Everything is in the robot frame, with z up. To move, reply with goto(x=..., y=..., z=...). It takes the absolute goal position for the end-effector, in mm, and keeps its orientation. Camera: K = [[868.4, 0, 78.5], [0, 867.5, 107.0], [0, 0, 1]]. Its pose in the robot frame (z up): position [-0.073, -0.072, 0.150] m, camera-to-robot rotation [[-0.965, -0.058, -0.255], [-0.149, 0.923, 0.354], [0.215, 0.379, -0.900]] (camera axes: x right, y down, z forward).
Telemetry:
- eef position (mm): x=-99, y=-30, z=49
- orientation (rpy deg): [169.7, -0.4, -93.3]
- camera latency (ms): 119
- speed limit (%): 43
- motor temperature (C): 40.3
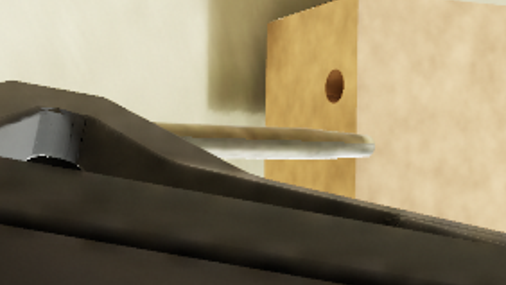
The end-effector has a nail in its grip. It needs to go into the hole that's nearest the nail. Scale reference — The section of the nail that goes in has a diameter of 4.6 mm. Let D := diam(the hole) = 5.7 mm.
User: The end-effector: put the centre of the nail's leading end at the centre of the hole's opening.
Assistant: goto(x=-100, y=-34, z=35)
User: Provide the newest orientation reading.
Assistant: [169.7, -0.4, -93.3]
